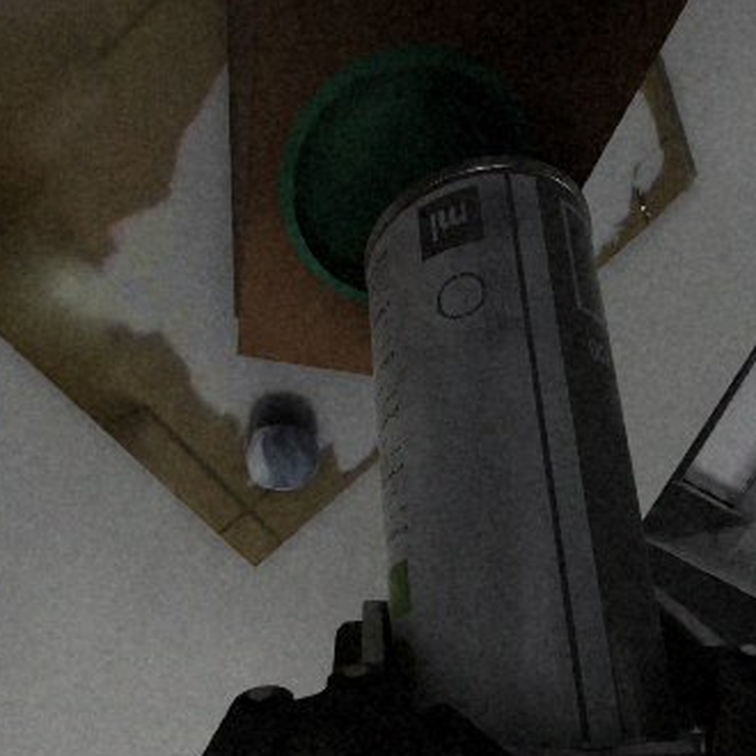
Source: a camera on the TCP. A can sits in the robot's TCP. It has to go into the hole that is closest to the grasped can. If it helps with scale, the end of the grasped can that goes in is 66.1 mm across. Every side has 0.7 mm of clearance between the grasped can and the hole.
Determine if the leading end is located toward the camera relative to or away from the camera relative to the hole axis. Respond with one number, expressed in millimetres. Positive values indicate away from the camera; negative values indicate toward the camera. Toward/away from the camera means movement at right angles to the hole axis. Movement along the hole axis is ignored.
+11.9
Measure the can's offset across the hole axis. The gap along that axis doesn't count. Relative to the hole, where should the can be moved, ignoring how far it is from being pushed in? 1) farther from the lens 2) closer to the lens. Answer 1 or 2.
2
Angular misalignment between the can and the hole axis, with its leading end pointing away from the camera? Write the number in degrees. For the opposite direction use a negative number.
-10
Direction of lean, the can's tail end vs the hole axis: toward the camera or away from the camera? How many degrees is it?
away, 10 degrees
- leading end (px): (474, 260)
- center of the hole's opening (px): (406, 200)
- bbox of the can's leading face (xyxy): [364, 155, 590, 332]
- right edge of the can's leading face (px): (589, 235)
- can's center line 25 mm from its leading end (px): (482, 332)
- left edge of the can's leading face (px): (366, 283)
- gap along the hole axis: 16.7 mm
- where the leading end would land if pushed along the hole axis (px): (467, 223)
